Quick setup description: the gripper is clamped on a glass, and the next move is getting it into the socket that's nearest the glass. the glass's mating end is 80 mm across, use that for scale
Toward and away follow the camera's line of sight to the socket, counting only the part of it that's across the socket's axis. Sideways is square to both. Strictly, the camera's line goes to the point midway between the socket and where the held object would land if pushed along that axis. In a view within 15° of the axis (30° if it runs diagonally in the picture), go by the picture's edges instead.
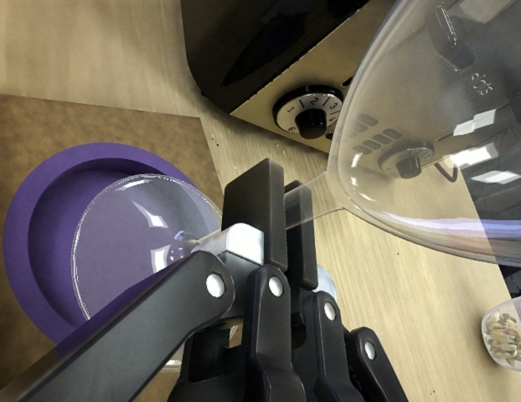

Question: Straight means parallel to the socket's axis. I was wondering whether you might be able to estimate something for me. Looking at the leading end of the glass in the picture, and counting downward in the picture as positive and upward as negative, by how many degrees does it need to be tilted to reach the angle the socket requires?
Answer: +2°
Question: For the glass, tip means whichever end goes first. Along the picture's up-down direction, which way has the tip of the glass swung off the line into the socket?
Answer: Upward
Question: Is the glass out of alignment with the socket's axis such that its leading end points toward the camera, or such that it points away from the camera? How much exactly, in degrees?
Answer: Toward, 3°
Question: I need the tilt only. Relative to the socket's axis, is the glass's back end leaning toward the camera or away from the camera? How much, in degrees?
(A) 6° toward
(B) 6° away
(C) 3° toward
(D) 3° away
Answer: D
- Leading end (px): (171, 265)
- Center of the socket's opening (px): (134, 244)
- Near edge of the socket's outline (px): (41, 292)
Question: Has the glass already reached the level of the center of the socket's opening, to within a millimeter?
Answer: No
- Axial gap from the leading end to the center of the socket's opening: 20 mm
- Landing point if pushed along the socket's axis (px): (148, 277)
